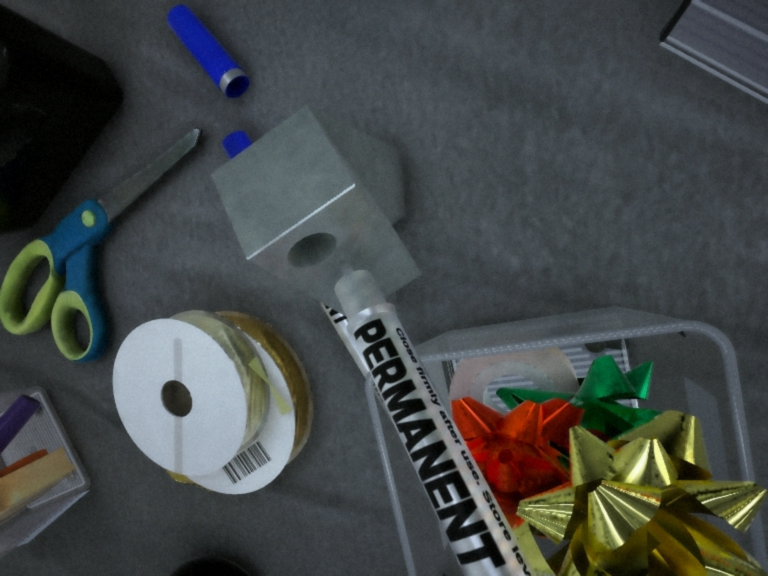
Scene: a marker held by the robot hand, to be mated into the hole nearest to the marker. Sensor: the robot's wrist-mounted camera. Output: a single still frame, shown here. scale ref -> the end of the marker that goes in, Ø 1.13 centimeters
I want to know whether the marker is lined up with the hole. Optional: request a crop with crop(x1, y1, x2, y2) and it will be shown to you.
crop(230, 210, 410, 390)
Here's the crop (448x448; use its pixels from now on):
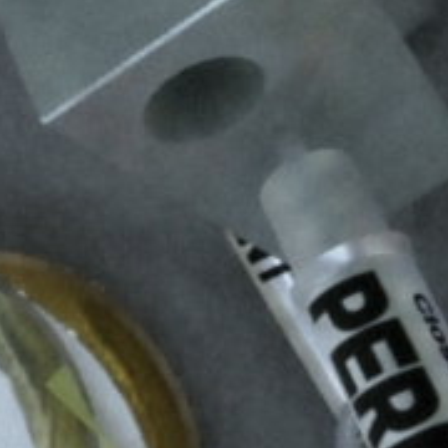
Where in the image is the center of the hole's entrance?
[205, 101]
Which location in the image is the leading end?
[279, 127]
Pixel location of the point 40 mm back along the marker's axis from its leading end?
[429, 428]
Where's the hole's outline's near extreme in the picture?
[186, 67]
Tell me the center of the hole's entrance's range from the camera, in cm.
11.9 cm
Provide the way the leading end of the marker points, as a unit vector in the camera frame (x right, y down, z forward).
[-0.41, -0.76, 0.49]
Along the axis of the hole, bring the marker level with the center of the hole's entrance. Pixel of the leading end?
[273, 115]
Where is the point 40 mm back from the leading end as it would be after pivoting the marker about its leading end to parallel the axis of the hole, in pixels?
[443, 431]
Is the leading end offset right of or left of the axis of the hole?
Right
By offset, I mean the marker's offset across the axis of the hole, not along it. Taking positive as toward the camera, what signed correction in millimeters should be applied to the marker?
+9 mm
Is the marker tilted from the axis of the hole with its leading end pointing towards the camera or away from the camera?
Away
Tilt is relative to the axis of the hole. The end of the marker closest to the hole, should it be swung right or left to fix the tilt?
It should be swung left.
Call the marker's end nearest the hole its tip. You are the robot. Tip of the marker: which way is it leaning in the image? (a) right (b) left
a
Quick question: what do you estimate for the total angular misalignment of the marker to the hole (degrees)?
5.1°
